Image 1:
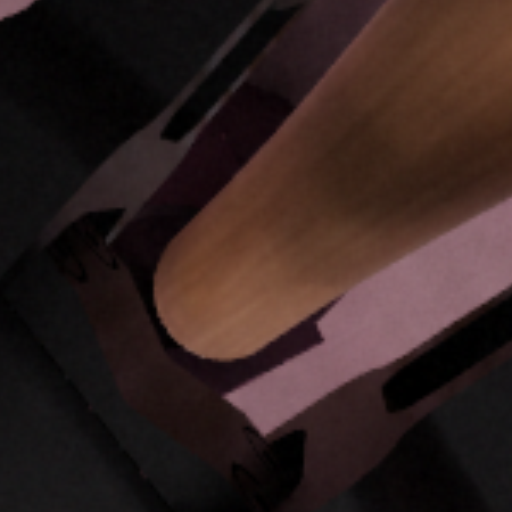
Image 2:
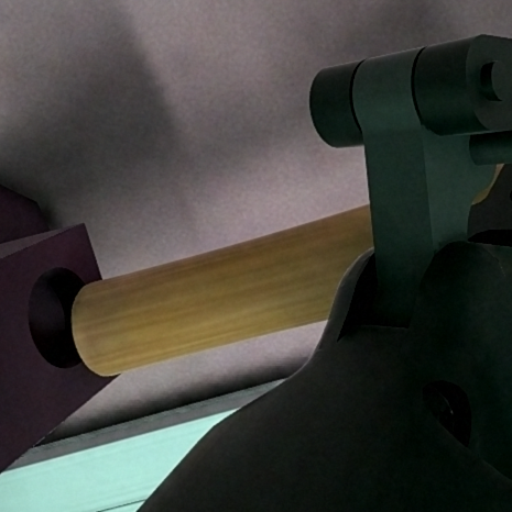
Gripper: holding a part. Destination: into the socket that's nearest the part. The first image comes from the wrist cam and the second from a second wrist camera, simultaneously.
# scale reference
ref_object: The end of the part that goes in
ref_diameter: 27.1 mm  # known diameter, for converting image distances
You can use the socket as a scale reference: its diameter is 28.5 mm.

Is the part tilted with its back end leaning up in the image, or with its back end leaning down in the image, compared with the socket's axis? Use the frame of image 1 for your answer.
Up

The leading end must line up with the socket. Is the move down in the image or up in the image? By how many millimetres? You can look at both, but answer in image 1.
Up, 3.5 mm

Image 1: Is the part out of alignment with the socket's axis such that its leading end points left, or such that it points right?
Left

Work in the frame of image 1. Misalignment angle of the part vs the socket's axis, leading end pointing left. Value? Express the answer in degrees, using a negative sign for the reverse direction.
+5

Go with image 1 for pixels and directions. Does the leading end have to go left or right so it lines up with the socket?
Left

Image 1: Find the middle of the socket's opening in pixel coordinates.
(171, 274)

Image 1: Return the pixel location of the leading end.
(219, 290)

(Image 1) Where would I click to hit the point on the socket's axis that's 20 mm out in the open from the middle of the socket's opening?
(188, 256)

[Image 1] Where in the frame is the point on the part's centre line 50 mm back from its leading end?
(309, 216)

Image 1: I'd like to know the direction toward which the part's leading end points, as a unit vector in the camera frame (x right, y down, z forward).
[-0.36, 0.45, 0.82]

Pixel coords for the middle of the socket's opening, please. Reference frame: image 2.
(63, 316)

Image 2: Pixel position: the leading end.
(96, 330)

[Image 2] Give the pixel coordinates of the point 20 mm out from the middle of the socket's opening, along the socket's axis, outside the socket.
(121, 305)

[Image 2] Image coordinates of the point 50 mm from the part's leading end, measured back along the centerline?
(253, 288)

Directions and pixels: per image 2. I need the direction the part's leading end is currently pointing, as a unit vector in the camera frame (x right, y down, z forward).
[-0.91, 0.29, 0.28]

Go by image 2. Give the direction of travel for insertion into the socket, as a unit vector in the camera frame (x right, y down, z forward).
[-0.89, 0.24, 0.39]

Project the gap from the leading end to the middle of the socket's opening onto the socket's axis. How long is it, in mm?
4.3 mm

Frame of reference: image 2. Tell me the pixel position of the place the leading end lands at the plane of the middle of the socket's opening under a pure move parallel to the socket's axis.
(84, 332)

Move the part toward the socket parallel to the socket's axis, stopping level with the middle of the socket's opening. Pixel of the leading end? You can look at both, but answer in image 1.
(215, 293)
